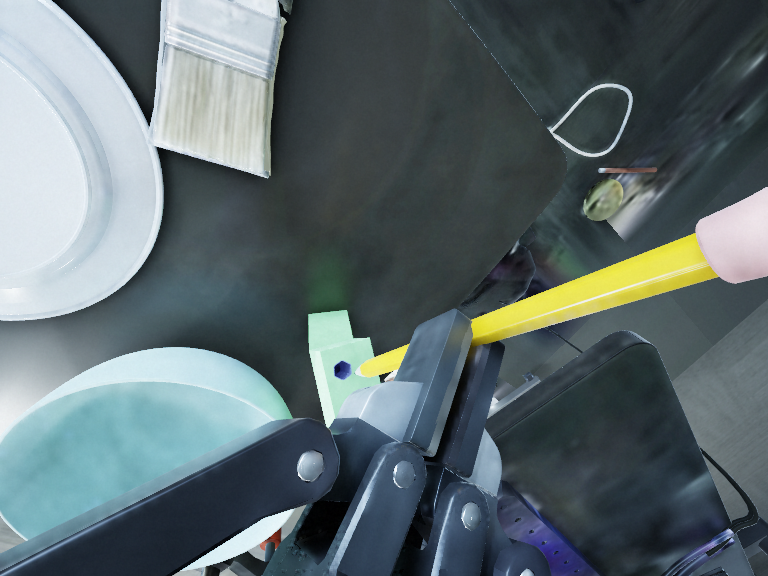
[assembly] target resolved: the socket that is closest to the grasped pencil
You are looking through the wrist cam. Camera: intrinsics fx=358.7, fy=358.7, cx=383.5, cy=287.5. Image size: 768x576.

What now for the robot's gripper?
Swing the grasped pencil's tail end 8 degrees left and 11 degrees down in the image, pivoting on its leading end. Then push it straight in.
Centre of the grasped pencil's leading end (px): (354,373)
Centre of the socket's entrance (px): (342,370)
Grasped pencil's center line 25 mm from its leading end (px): (378,365)
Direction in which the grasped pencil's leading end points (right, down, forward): [-0.46, 0.33, 0.82]
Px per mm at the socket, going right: 1.8
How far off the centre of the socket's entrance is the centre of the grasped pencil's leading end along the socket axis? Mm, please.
Can't tell exactly when looking along the axis: probably 10 to 31 mm. A side view would help.
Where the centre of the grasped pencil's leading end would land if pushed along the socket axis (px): (342,370)
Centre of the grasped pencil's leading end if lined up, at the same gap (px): (354,373)
